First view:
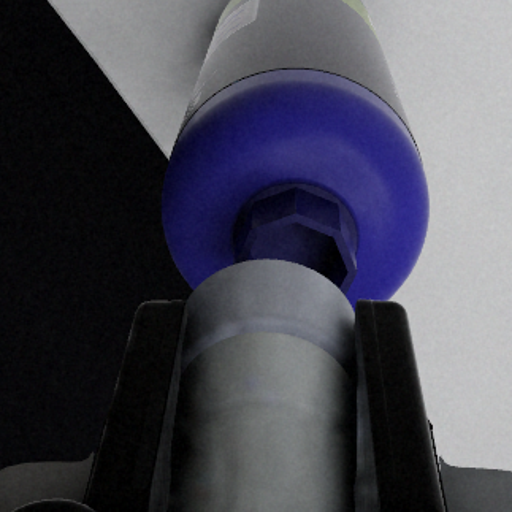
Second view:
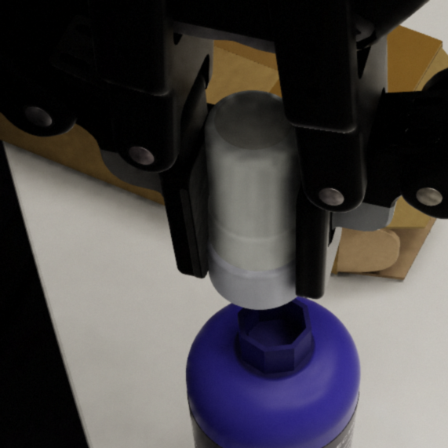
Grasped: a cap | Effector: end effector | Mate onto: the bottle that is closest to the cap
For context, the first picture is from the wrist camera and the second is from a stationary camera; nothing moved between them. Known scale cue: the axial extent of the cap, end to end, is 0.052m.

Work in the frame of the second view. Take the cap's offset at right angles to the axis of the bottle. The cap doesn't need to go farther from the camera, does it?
No, it doesn't.
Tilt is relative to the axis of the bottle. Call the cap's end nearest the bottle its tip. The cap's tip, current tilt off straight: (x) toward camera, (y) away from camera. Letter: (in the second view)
y
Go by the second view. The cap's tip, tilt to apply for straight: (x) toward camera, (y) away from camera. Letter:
x
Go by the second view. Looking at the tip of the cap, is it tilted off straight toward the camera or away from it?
Away
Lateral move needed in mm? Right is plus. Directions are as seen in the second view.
3.4 mm
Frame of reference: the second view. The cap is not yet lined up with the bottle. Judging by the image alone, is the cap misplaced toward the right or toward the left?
Toward the left
